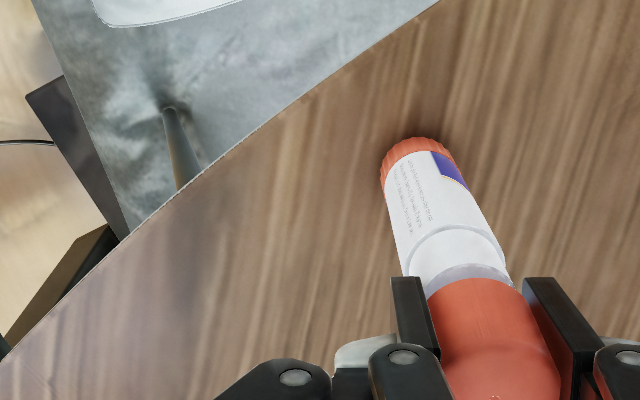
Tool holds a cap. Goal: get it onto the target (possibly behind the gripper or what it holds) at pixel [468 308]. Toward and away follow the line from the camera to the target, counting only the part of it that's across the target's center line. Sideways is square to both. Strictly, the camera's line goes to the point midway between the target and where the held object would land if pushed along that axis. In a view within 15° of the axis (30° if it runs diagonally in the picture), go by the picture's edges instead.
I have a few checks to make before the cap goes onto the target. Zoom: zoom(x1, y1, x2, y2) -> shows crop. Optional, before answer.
zoom(350, 170, 580, 400)
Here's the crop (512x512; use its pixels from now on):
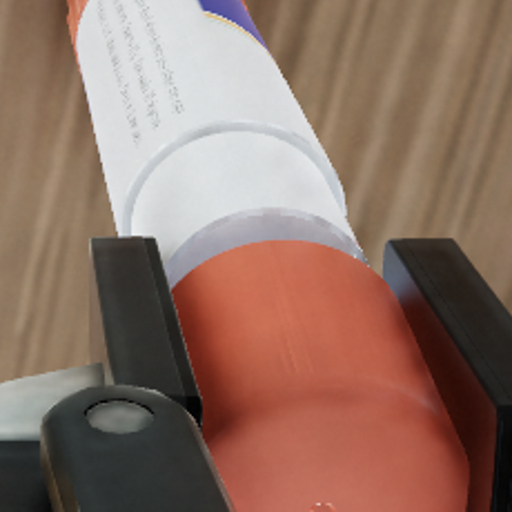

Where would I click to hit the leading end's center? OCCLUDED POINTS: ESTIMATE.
(276, 355)

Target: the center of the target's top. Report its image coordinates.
(263, 307)

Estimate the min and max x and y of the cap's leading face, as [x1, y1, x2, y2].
[144, 238, 410, 465]

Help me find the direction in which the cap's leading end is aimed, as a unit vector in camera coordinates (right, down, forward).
[0.04, -0.36, 0.93]

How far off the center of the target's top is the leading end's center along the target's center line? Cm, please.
0.5 cm

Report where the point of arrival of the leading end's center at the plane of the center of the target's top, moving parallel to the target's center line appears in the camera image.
(267, 332)

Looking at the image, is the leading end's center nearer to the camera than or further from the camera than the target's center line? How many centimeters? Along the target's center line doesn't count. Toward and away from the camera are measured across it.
Further, 0.3 cm

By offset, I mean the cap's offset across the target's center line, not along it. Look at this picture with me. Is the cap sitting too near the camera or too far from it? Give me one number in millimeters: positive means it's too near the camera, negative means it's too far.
-3 mm

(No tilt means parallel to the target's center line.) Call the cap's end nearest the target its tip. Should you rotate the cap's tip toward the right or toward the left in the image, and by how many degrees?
Toward the left, 2.4°

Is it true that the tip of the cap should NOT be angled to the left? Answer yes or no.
no
